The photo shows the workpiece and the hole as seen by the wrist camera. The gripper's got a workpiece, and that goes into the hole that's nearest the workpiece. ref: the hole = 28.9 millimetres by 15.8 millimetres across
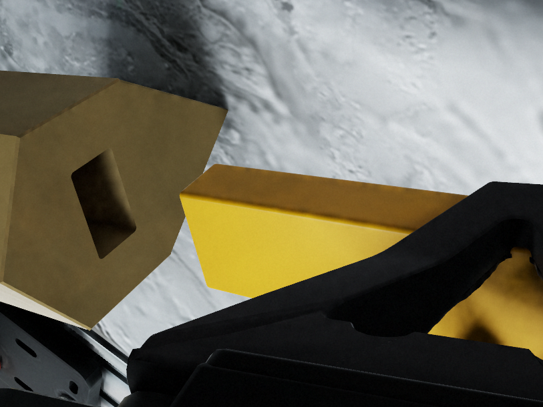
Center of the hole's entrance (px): (105, 203)
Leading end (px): (209, 225)
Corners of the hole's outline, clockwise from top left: (69, 174), (110, 146), (137, 229), (100, 260)
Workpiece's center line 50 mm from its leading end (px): (397, 259)
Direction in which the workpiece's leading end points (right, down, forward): [-0.86, -0.05, 0.51]
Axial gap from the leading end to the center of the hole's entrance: 45 mm
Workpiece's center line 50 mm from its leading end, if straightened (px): (399, 261)
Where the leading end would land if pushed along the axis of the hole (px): (82, 200)
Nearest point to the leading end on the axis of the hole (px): (230, 227)
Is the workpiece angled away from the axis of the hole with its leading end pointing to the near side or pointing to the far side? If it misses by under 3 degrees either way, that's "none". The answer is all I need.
none
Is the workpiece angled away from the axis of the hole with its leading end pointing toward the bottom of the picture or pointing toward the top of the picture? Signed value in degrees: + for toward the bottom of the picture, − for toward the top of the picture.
0.5
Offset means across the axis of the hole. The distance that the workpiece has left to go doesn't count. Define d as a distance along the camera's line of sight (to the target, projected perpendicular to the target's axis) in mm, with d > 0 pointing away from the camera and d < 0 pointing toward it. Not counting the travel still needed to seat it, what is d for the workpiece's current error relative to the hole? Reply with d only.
-9
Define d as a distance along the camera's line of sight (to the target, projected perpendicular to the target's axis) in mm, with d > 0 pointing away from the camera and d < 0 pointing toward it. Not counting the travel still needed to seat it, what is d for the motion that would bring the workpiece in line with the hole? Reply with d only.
9
